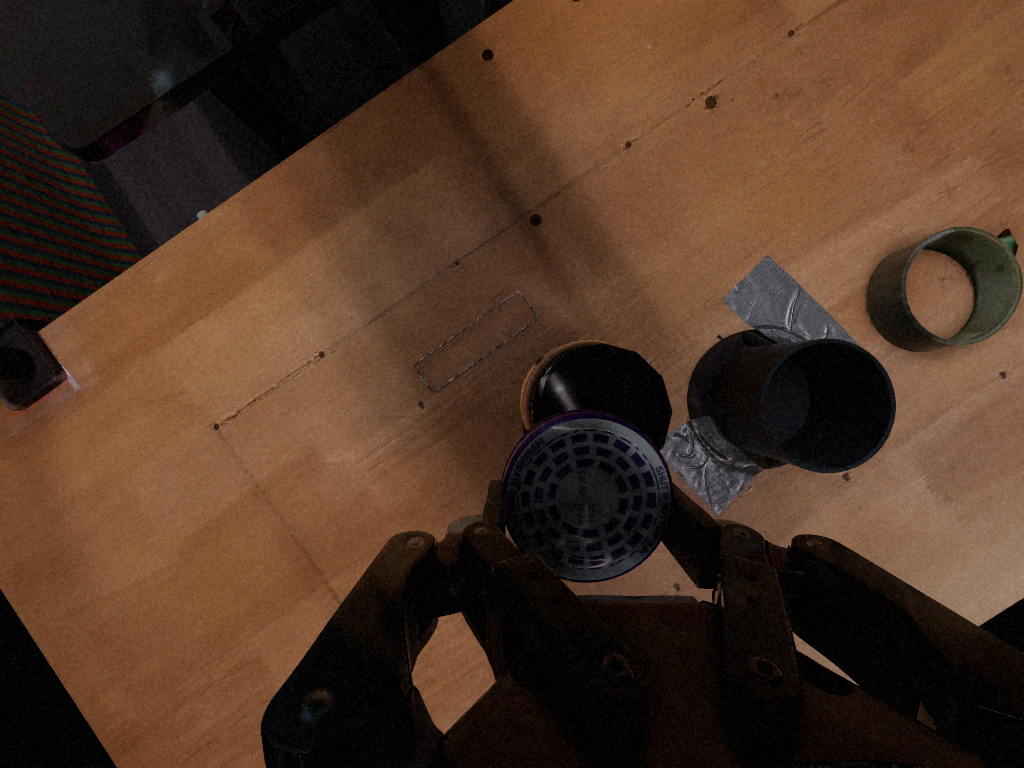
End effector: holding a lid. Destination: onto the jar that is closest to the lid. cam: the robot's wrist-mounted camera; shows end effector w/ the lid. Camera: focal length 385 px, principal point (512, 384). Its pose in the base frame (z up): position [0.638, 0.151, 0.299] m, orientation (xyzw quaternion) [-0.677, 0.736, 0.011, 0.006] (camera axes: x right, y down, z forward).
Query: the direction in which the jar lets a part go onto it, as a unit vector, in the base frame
[0.00, 0.00, -1.00]
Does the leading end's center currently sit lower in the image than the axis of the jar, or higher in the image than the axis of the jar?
lower
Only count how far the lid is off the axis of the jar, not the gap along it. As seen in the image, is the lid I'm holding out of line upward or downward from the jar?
downward
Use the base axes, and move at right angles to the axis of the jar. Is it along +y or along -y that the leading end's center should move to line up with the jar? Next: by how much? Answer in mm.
-y, 12.7 mm
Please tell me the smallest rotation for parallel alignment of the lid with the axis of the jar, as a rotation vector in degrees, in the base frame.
[-2, 3, 0]
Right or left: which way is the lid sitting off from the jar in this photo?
left
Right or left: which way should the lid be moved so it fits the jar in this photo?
right
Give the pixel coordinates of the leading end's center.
(583, 491)
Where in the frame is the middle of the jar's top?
(602, 412)
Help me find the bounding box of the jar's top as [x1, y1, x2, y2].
[533, 344, 671, 481]
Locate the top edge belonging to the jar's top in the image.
(602, 343)
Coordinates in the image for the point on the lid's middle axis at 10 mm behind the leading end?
(588, 500)
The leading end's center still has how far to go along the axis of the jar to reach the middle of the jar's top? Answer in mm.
Unclear from nearly end-on: about 0 to 16 mm. A side view would settle it.
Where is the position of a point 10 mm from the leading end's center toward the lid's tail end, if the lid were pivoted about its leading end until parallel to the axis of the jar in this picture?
(587, 499)
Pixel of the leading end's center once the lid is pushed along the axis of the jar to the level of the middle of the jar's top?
(578, 483)
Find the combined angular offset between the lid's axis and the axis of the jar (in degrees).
3 deg
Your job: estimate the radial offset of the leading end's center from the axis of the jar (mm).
32.2 mm
